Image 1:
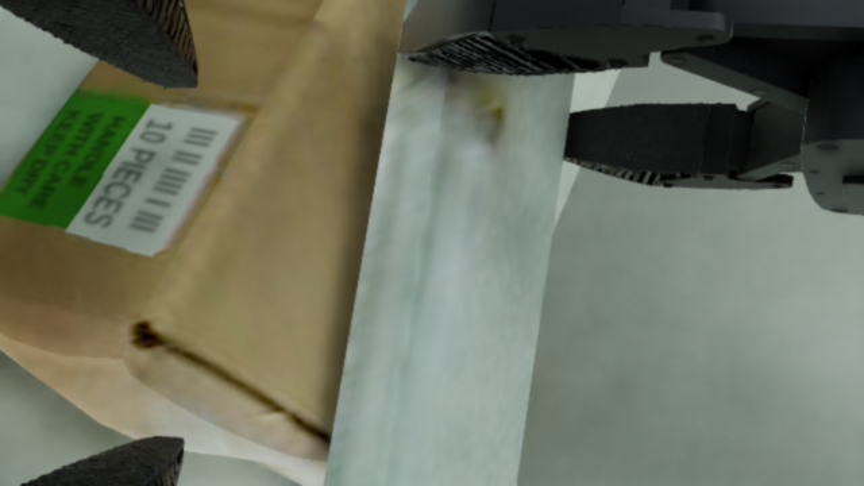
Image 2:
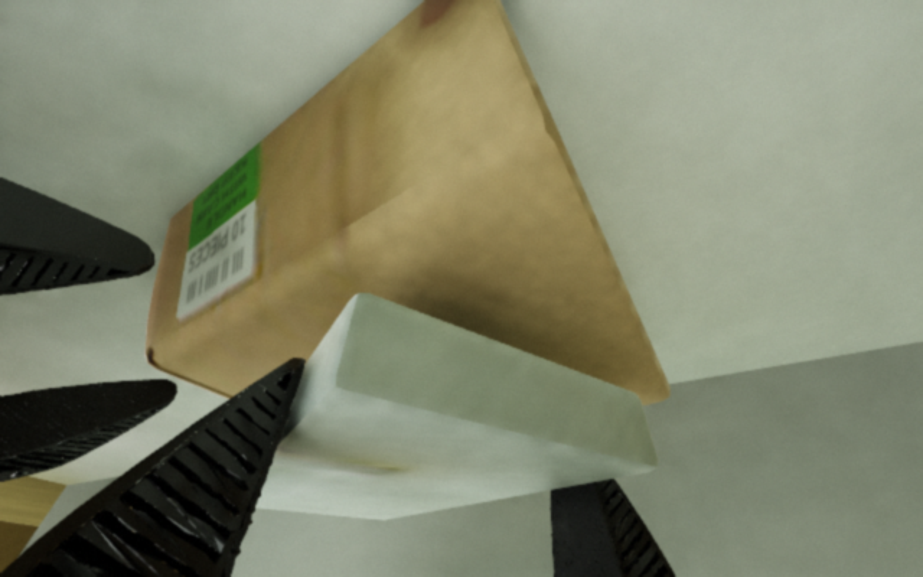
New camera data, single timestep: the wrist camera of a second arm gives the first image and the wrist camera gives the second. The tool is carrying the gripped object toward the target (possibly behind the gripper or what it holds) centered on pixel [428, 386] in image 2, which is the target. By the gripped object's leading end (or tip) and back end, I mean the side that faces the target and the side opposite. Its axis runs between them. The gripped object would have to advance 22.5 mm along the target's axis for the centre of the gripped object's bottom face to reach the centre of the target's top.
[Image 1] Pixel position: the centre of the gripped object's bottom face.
[443, 246]
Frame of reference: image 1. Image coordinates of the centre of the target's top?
[419, 234]
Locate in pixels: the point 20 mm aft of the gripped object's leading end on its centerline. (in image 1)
[491, 251]
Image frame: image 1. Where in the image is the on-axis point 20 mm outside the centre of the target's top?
[461, 233]
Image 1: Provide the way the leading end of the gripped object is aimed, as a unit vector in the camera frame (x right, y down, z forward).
[-0.82, -0.08, 0.56]
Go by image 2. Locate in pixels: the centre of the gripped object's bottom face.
[383, 433]
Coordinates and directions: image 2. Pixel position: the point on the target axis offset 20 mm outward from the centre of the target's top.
[425, 429]
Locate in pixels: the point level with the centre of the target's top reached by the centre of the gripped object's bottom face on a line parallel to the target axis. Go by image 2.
[390, 384]
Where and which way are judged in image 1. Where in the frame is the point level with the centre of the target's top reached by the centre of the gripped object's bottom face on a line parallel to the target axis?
[393, 247]
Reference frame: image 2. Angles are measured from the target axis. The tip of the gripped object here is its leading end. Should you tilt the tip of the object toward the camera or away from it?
away
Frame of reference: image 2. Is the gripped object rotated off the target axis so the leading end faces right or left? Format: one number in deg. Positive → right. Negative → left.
1
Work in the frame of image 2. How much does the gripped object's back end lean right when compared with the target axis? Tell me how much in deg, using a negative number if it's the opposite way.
-1
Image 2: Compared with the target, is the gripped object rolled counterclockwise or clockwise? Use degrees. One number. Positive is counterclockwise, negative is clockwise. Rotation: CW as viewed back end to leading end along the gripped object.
24
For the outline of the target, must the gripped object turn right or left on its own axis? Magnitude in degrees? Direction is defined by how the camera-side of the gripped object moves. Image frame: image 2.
right, 24°
